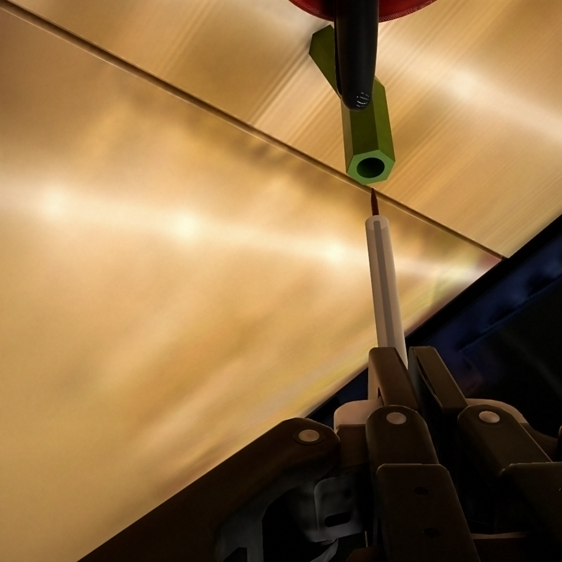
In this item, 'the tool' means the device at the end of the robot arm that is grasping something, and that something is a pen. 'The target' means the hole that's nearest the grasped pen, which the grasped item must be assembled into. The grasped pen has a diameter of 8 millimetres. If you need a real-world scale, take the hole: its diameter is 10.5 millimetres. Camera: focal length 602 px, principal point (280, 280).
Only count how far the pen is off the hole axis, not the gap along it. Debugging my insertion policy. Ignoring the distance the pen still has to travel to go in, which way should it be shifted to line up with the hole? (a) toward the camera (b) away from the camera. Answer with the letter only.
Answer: b

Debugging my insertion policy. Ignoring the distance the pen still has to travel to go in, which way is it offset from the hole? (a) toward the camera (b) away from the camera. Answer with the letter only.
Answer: a

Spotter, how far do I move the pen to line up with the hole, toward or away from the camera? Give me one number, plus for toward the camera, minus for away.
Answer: -3 mm
